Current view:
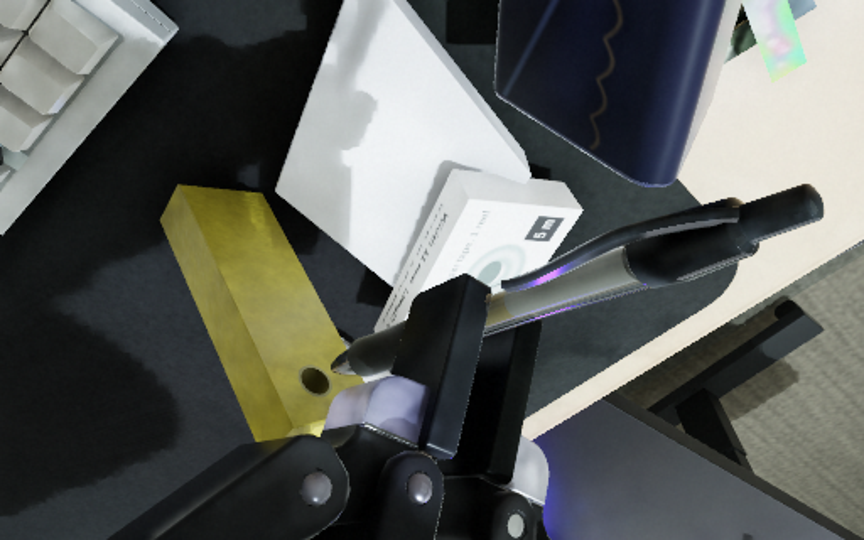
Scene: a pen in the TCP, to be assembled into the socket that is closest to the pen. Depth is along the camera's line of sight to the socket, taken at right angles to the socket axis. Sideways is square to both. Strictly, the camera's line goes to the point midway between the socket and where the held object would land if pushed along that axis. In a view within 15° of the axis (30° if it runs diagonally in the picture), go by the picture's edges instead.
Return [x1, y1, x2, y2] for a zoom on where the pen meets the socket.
[260, 270, 430, 440]
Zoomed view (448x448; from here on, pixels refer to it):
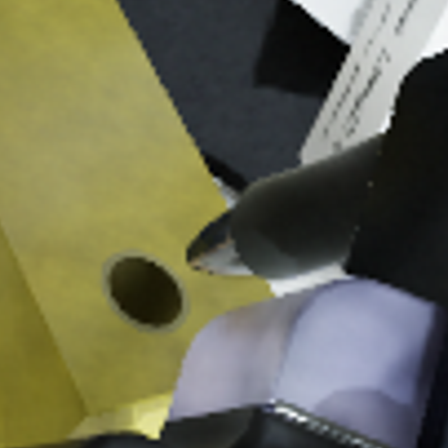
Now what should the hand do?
Swing the pen's rear end 13.9 deg left and 23.0 deg away from the camera, pivoting on its leading end. Move the pen 2.0 mm left and 3.3 mm towards the camera. Then slide it straight in.
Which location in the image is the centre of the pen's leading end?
(199, 255)
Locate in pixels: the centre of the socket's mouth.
(145, 291)
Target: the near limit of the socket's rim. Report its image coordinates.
(125, 314)
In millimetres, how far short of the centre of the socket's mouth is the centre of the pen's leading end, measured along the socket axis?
6.6 mm
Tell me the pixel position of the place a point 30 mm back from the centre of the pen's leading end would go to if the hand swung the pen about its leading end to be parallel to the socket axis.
(338, 96)
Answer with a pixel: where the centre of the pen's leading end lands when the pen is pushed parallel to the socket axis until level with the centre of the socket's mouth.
(171, 287)
